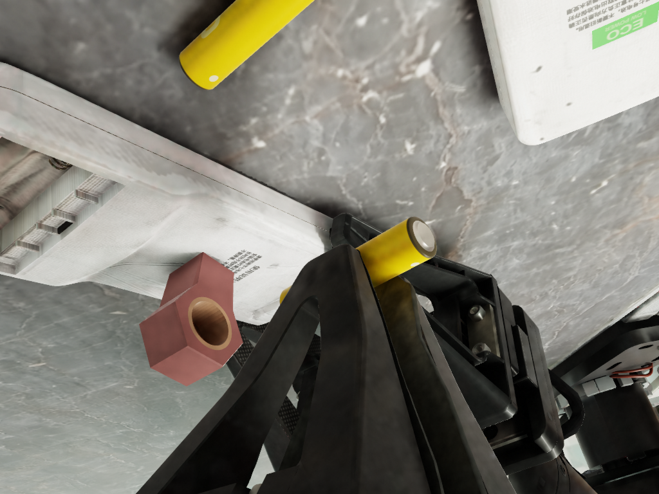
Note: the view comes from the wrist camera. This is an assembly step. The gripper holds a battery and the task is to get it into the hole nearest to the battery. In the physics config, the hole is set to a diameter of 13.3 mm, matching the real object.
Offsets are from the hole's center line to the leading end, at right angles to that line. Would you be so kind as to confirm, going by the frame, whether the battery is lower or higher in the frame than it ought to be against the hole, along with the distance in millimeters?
Lower, 7.2 mm
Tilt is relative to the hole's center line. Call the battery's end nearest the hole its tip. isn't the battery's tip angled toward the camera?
no
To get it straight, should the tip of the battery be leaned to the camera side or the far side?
Lean it 7° to the camera side.
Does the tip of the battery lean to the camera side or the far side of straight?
It leans to the far side, by 7°.
